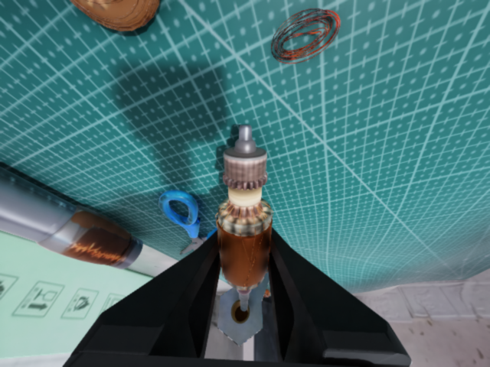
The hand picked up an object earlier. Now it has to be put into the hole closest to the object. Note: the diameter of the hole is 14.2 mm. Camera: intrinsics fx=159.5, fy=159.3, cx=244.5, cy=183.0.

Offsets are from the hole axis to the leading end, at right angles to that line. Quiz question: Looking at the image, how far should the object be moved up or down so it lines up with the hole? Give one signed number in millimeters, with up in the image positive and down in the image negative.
-2.0 mm
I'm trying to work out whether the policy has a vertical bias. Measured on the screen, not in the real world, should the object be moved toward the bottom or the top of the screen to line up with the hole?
Bottom
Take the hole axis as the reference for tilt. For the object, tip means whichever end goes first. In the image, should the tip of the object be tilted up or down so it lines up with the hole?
up
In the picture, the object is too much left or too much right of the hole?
Too much right
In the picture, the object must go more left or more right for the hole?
More left
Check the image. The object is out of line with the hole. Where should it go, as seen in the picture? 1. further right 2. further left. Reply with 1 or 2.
2
